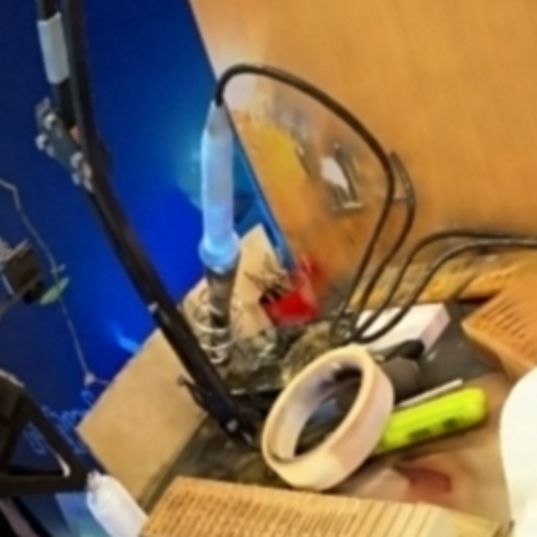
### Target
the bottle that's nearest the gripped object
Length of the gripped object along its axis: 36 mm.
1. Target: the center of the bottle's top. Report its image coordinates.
[90, 477]
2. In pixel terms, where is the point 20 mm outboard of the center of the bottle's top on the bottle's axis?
[72, 455]
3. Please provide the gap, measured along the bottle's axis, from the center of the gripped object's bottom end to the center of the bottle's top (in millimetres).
2.1 mm
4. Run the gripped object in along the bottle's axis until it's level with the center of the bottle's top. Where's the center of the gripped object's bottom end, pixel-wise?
[83, 486]
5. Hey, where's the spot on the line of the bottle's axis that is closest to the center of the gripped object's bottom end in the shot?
[88, 475]
